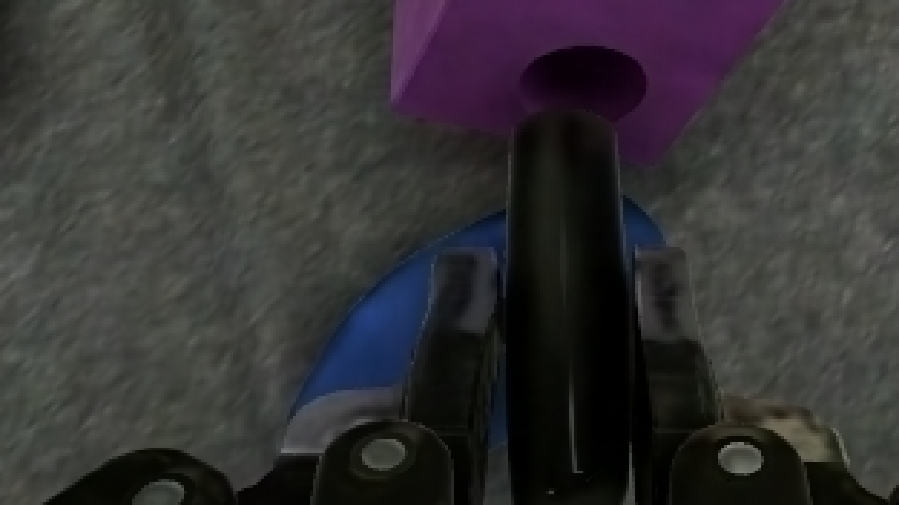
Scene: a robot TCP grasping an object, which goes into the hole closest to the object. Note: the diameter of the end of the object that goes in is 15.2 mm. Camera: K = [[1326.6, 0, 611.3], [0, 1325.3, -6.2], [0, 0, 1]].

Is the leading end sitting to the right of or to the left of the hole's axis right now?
Left
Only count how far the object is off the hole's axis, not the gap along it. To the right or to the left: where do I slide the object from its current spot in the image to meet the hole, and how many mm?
To the right, 2.9 mm
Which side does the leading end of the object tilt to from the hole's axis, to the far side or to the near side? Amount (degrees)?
Near side, 5 deg
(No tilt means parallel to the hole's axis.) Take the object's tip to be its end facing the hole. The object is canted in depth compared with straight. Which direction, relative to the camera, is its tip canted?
Toward the camera
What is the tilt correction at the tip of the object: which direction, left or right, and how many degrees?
Left, 2°
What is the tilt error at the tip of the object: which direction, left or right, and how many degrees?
Right, 2°
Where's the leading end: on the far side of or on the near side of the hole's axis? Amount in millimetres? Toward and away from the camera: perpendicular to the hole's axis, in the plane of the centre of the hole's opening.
Far side, 2.2 mm
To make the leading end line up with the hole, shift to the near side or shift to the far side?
Near side
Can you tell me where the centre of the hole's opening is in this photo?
(582, 87)
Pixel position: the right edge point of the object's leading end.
(616, 132)
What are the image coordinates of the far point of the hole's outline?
(584, 127)
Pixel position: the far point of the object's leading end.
(565, 161)
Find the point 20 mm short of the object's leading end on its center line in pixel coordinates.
(565, 270)
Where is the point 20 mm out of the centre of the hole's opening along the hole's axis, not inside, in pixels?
(590, 210)
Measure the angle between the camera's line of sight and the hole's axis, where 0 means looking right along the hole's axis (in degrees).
51 deg
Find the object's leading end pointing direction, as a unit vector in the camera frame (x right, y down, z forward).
[-0.03, -0.80, 0.60]
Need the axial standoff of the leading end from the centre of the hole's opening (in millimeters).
6.1 mm
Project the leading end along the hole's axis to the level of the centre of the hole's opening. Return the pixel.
(561, 99)
